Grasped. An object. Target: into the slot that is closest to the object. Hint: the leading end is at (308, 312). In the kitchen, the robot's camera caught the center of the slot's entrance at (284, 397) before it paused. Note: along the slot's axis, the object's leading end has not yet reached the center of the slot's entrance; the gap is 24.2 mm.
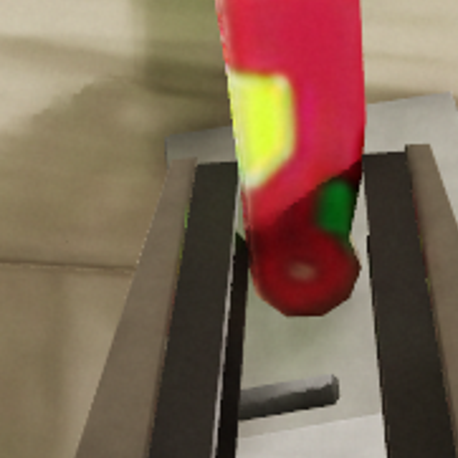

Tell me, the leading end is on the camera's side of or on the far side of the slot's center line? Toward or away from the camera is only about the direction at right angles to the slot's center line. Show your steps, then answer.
Leading end at (308, 312), slot at (284, 397)
Gap along the axis ≈ 24.2 mm
Pushed straight in, it lands at (314, 379)
Its miss has a component of 14.4 px away from the camera
Scale that way ≈ 4.78 px/mm
Offset = 14.4 / 4.78 = 3.0 mm
Final answer: far side
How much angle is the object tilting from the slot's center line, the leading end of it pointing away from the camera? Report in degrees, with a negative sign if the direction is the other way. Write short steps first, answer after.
If it were straight, the object would be seen about 32° from end-on
It's seen about 47° from end-on
Its tail end leans 47 - 32 = 15° away from the camera, so its leading end points towards the camera
Final answer: -15
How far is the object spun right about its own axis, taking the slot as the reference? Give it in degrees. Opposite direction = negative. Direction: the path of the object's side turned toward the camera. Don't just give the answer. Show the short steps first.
Across its leading end, its midline runs from (283, 315) to (334, 309)
Matched to the slot, that would run from (283, 316) to (334, 308)
So it's rolled about 2° left
Final answer: -2
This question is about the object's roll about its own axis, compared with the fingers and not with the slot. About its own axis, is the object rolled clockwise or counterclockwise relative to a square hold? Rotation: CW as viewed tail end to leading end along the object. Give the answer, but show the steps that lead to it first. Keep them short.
Across its leading end, its midline runs from (283, 315) to (334, 309)
Square in the fingers, that would run from (283, 313) to (334, 311)
So it's rolled about 6° counterclockwise
Final answer: counterclockwise
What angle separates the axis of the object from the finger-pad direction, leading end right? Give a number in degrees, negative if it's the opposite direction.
-1
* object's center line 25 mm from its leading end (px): (300, 203)
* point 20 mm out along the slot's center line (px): (277, 343)
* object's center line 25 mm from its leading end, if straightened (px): (302, 231)
